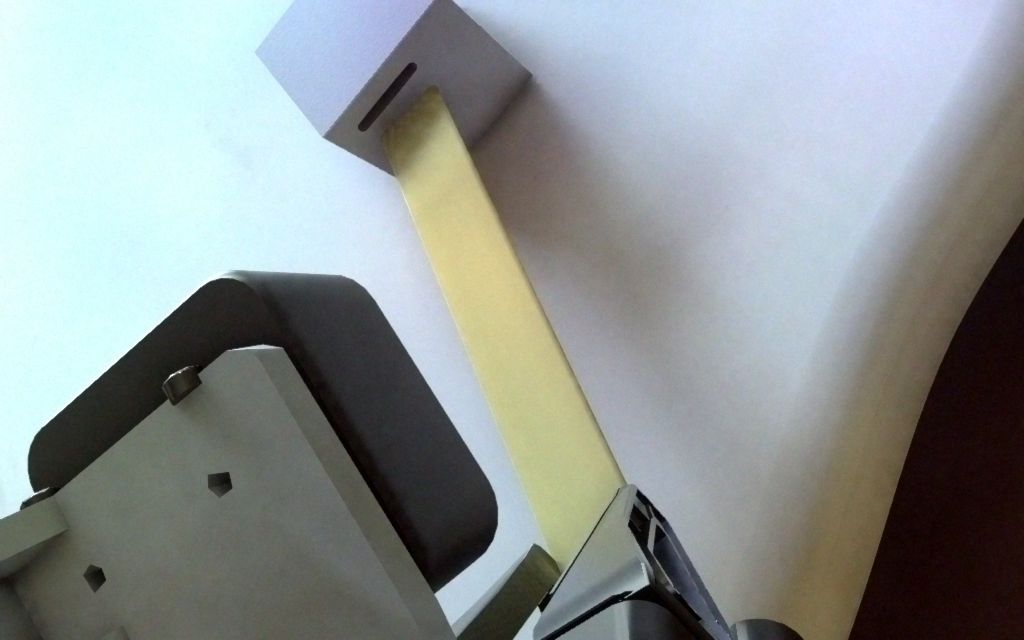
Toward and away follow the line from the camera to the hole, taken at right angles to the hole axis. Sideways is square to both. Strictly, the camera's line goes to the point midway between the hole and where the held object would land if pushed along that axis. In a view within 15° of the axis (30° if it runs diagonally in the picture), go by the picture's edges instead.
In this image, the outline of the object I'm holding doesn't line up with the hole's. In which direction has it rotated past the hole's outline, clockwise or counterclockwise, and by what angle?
Counterclockwise, 5°.

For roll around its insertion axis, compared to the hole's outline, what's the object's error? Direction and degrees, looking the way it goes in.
Counterclockwise 5°

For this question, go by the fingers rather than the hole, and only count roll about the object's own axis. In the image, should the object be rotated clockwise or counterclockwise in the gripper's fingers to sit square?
clockwise

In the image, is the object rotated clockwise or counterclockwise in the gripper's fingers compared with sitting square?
counterclockwise

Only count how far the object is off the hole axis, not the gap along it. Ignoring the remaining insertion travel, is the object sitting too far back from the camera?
Yes.

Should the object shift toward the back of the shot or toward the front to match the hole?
Toward the front

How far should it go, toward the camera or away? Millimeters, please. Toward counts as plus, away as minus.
+6.1 mm

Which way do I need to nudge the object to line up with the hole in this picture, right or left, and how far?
Left, 1.6 mm

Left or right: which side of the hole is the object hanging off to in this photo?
right

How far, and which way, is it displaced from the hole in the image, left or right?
1.6 mm right

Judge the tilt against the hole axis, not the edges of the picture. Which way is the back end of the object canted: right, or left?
It's canted left.

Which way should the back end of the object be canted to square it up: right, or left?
It should be canted right.

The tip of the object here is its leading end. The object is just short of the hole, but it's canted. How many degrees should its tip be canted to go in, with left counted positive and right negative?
+13°
